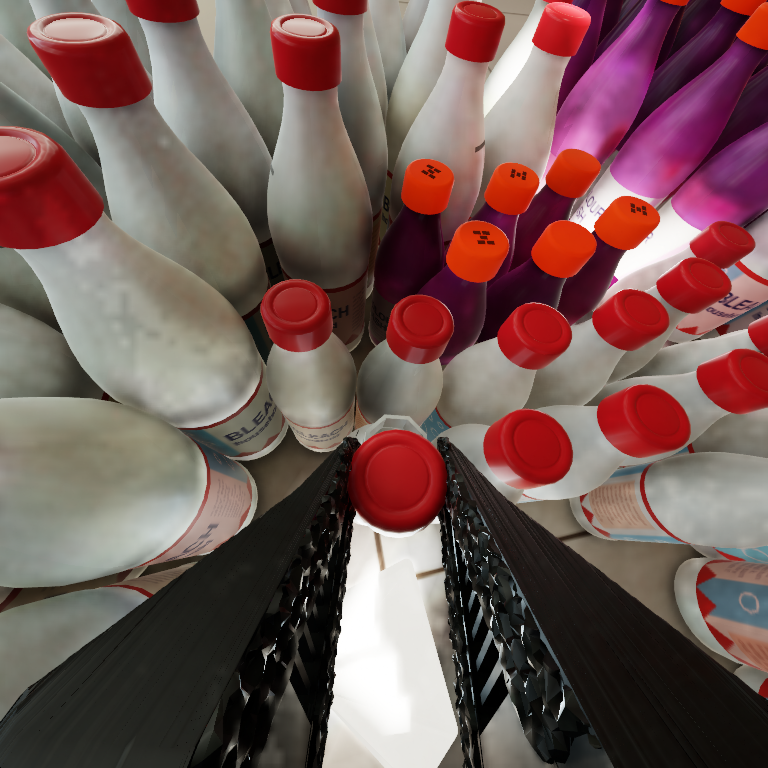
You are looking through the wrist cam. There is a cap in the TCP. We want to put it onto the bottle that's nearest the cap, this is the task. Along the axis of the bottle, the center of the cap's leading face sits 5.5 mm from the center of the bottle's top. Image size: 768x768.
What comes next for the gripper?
Swing the cap's rear end 8° right and 5° down in the image, pivoting on its leading end. Move the cap 0.8 mm right and 14.5 mm up in the image. Then guide it straight on.
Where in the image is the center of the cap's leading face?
(397, 486)
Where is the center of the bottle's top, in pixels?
(396, 445)
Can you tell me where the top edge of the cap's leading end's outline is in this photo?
(396, 441)
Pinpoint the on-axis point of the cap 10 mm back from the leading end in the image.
(397, 479)
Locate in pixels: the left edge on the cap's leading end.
(351, 486)
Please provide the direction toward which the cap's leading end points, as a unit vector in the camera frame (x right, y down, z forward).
[0.03, 0.50, 0.86]
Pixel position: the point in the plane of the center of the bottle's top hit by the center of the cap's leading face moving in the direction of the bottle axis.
(394, 488)
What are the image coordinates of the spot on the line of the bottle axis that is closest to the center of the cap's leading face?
(398, 441)
